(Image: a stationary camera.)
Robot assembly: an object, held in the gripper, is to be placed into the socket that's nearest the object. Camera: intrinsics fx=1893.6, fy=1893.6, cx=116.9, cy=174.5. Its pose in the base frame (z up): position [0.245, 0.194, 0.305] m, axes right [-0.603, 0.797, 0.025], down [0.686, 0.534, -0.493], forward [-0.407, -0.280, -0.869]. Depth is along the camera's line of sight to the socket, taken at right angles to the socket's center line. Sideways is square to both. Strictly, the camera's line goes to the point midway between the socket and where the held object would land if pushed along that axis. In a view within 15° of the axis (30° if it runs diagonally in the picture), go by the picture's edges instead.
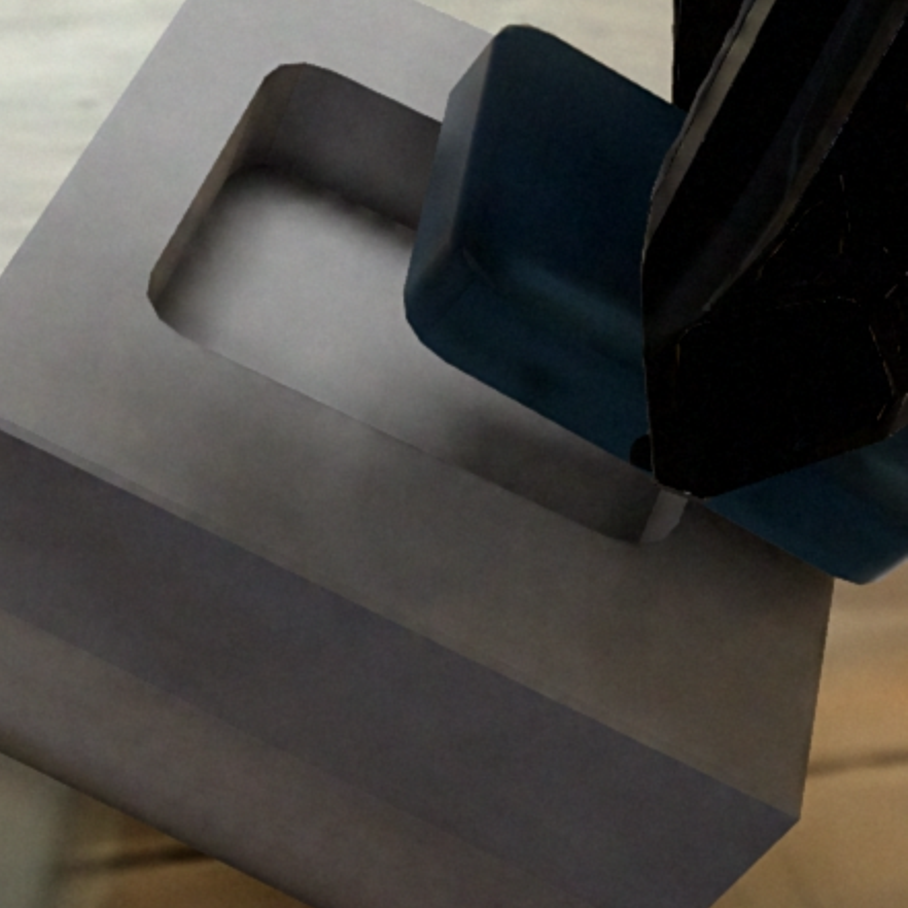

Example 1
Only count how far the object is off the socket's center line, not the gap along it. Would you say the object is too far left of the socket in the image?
No
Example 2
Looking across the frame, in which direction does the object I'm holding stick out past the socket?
To the right.
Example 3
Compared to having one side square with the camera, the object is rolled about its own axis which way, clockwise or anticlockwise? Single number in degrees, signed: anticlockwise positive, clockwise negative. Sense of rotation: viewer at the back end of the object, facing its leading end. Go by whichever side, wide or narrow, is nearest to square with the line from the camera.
25
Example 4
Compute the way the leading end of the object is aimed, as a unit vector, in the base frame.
[0.43, -0.17, -0.89]
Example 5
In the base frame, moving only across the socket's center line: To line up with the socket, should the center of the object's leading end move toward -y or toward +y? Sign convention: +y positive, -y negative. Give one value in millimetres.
-20.3
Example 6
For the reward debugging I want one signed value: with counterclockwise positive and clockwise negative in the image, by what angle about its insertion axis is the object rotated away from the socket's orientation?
6°
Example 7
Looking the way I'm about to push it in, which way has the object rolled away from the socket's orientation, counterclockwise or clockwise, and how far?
Counterclockwise, 6°.
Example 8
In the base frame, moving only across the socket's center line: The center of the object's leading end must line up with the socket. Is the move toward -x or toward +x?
-x
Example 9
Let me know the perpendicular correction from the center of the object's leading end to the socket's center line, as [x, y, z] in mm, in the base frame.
[-0.7, -20.3, -0.2]
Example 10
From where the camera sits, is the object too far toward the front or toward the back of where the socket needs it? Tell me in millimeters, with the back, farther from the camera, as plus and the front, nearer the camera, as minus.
-2.2 mm
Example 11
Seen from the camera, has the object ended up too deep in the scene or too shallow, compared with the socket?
Too shallow
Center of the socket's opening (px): [470, 287]
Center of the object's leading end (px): [667, 326]
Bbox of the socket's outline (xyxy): [146, 65, 757, 534]
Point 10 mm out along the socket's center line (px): [502, 228]
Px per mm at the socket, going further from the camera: 6.0
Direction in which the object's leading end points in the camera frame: [-0.41, 0.64, 0.65]
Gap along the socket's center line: 11.5 mm
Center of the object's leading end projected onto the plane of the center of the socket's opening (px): [624, 392]
